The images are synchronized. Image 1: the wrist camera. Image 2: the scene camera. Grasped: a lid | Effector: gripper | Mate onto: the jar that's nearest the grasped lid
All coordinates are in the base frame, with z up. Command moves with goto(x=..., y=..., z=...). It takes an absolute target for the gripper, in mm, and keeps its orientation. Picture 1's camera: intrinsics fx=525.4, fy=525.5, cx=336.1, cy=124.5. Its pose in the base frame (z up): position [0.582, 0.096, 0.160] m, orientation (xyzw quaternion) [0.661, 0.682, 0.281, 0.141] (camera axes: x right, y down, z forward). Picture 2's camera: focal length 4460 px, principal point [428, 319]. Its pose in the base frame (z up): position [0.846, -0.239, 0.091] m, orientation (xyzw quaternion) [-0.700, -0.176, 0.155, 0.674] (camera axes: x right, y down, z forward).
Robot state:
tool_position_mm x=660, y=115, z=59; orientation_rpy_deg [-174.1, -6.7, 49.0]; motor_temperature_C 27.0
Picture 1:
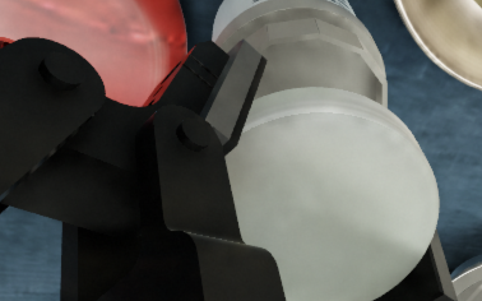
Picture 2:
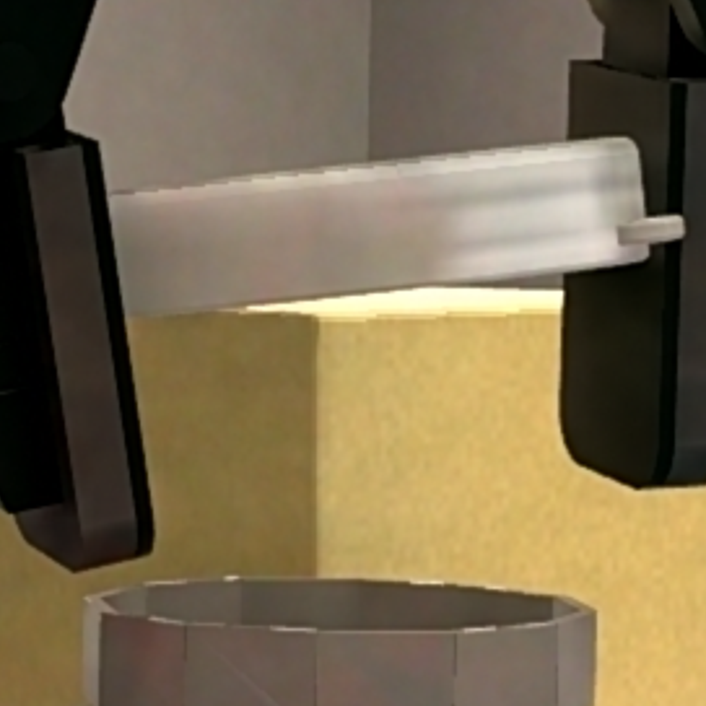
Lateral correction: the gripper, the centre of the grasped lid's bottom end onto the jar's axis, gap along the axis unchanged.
goto(x=657, y=117, z=59)
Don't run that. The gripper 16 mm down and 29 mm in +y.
goto(x=660, y=144, z=43)
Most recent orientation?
[-174.1, -6.7, 49.0]
